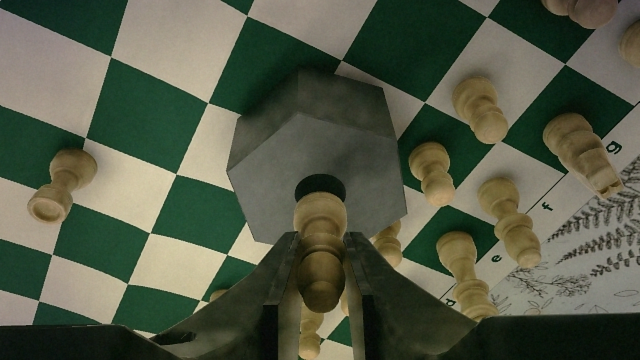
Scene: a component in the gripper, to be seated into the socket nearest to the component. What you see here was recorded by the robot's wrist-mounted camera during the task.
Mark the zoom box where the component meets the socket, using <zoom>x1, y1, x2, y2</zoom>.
<zoom>220, 120, 450, 350</zoom>
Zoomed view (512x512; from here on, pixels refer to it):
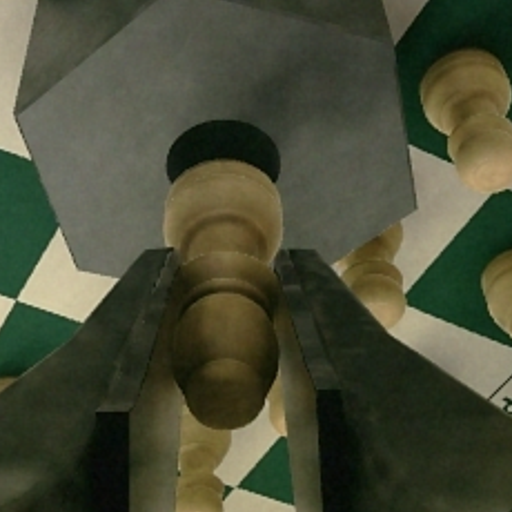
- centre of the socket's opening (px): [223, 165]
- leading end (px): [223, 208]
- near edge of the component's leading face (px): [221, 157]
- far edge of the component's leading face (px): [224, 257]
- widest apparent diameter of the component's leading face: 116 px
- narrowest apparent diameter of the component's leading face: 99 px
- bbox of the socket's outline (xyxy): [165, 119, 280, 209]
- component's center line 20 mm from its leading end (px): [224, 288]
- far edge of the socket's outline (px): [225, 209]
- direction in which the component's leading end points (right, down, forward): [-0.01, -0.46, 0.89]
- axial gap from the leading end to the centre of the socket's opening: 12.1 mm
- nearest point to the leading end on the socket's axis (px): [225, 217]
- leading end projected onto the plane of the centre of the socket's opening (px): [221, 157]

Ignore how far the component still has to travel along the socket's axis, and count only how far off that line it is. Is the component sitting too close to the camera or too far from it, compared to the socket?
Too close

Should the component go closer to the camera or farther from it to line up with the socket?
Farther

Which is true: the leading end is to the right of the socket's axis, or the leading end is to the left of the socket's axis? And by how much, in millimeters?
0.3 mm left

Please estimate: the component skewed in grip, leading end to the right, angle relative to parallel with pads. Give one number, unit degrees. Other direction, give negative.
0

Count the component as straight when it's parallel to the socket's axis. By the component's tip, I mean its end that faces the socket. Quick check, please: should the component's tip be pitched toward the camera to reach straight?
Yes

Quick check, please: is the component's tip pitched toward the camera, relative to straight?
No
